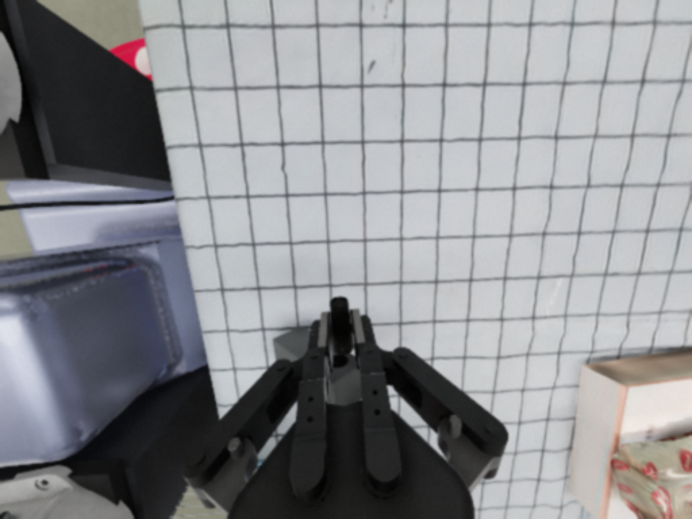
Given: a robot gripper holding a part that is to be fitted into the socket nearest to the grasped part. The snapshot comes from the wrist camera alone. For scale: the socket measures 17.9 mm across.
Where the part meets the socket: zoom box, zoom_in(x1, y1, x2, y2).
zoom_in(270, 250, 420, 400)
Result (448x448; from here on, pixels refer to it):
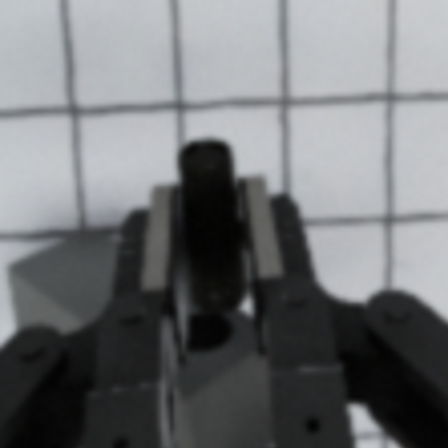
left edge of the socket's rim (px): (169, 335)
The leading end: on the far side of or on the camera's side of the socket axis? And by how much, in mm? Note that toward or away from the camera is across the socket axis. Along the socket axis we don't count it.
camera's side, 7.2 mm
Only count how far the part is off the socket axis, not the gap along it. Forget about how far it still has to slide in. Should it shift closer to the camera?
No
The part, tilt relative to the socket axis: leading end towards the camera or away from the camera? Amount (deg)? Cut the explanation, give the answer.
away, 10 degrees
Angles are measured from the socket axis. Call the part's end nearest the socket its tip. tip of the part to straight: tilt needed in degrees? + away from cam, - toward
-10°
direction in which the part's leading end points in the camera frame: [0.08, 0.92, 0.38]
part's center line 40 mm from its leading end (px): (206, 164)
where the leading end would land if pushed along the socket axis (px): (224, 345)
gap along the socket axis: 16.0 mm
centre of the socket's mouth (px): (201, 331)
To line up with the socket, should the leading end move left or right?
left
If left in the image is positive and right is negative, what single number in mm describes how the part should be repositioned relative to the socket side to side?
+6.1 mm
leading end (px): (219, 292)
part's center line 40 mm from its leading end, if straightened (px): (207, 151)
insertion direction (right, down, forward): [0.08, 0.97, 0.21]
